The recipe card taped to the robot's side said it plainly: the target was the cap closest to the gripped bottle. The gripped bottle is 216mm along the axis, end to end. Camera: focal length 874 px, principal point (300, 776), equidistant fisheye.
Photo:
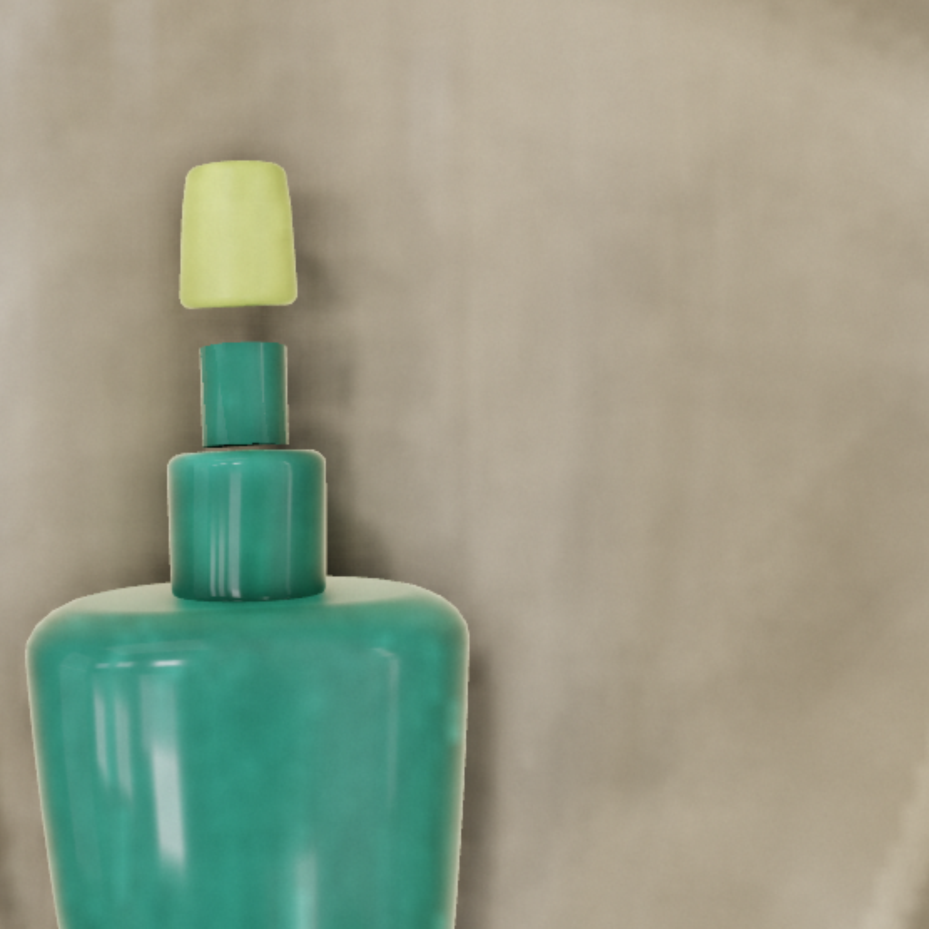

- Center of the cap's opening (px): (239, 305)
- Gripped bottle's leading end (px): (242, 347)
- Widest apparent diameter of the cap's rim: 96 px
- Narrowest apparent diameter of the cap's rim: 2 px
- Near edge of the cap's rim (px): (238, 306)
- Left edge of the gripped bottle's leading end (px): (199, 349)
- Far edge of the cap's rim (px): (239, 305)
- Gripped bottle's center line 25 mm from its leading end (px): (249, 588)
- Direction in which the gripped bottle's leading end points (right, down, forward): [-0.02, -0.94, -0.35]
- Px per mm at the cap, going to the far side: 0.1
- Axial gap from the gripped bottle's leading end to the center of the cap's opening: 4 mm
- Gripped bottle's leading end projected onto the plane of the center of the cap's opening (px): (241, 305)
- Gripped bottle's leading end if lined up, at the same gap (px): (240, 346)
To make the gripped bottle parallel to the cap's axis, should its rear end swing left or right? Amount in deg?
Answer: 0°
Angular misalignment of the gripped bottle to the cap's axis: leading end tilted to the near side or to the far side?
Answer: Far side
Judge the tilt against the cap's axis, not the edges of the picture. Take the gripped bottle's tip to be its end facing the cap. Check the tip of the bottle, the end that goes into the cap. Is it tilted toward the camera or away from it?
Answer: Away from it
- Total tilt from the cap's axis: 11°
